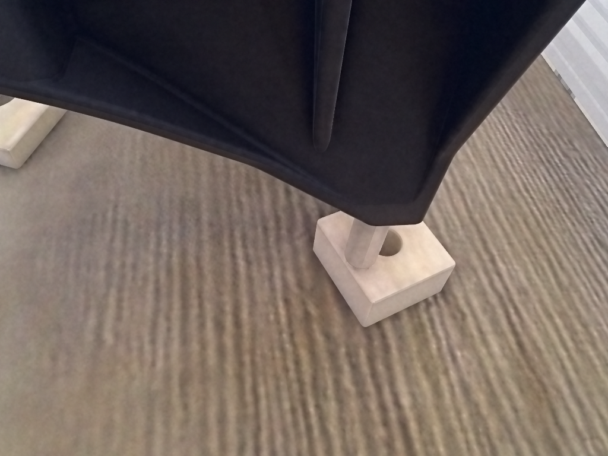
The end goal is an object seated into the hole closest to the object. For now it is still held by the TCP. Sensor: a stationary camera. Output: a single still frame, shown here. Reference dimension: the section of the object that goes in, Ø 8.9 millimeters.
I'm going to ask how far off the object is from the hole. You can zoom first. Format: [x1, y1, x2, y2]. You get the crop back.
[280, 190, 430, 340]
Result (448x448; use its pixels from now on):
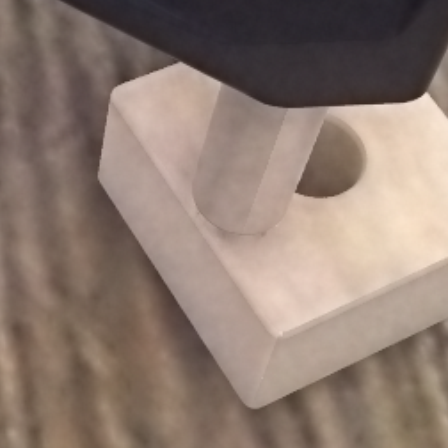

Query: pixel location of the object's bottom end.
[239, 195]

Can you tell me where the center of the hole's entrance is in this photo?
[314, 151]

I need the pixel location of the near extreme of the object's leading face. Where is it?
[226, 235]

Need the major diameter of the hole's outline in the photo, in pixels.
105 px

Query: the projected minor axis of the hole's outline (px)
82 px

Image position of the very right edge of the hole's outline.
[365, 167]

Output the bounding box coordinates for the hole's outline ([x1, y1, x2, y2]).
[263, 109, 365, 194]

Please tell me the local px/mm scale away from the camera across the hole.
8.4

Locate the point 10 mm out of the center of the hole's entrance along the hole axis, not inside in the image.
[336, 86]

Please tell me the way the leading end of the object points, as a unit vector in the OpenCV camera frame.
[-0.09, 0.57, 0.82]

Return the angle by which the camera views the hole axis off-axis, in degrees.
38°

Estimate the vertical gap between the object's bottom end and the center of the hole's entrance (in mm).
3.2 mm

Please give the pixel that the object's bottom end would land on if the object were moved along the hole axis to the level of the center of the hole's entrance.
[233, 215]

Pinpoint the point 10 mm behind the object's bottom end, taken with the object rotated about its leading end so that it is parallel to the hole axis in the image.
[258, 130]

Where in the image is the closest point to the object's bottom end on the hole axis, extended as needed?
[321, 131]

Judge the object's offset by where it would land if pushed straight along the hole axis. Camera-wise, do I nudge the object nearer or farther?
farther

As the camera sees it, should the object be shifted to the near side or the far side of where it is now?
the far side

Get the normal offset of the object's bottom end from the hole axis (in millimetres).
11.1 mm
